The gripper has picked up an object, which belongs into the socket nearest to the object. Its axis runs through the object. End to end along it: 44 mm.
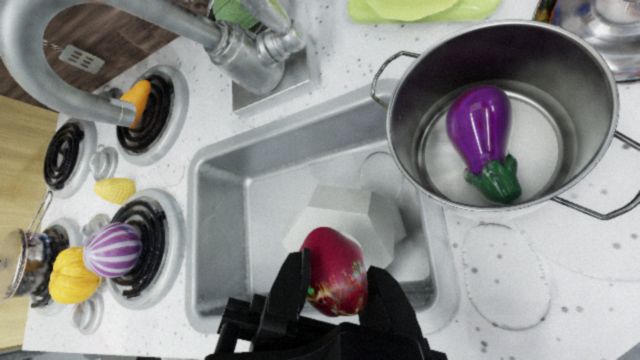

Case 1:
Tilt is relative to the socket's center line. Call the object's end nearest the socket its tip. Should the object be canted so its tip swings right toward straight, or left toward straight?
Right
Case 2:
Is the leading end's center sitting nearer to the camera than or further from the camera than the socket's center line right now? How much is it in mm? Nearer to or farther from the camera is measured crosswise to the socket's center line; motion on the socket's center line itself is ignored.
25.9 mm nearer
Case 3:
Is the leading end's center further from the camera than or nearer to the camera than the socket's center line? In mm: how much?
25.9 mm nearer
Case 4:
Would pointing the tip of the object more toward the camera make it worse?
No
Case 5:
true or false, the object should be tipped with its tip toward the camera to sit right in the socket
true
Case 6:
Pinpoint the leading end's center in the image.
(329, 258)
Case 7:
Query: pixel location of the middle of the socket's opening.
(335, 251)
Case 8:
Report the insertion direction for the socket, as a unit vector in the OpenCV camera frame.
[0.23, -0.47, 0.85]
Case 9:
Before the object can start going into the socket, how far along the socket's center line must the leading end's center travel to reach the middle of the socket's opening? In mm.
34.8 mm
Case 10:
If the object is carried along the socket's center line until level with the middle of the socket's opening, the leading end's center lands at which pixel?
(339, 224)
